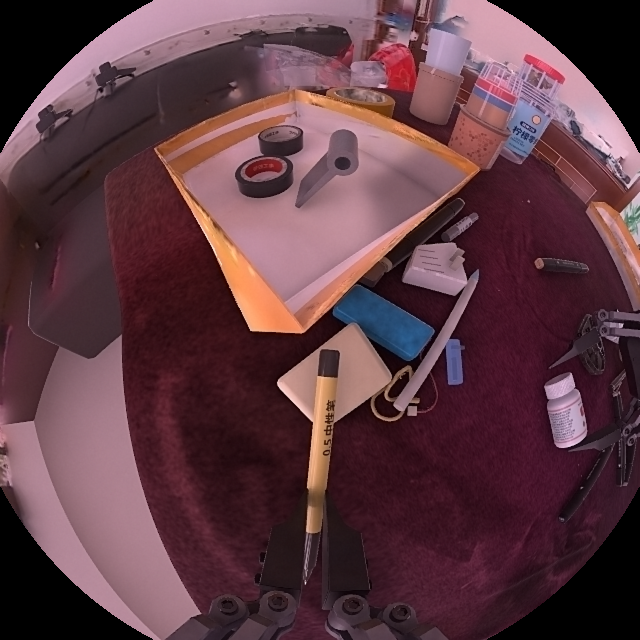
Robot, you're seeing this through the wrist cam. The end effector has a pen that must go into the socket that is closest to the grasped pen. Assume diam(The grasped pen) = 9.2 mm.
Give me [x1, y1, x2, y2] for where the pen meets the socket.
[170, 90, 530, 450]
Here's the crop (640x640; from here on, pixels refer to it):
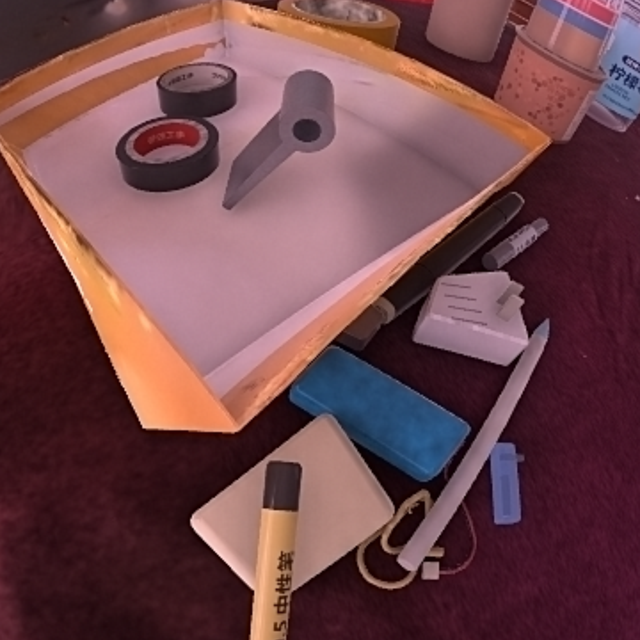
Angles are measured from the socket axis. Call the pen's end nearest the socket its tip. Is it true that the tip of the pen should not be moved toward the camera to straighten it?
Yes
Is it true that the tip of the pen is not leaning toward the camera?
No
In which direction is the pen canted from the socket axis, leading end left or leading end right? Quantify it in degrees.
1° right
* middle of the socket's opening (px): (306, 130)
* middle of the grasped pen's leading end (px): (284, 462)
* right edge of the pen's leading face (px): (302, 463)
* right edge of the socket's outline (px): (321, 131)
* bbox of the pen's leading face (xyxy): [266, 460, 302, 463]
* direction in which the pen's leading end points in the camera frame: [0.09, -0.98, 0.17]
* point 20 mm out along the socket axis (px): (305, 154)
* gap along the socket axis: 14.75 cm
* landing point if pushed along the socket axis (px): (306, 130)
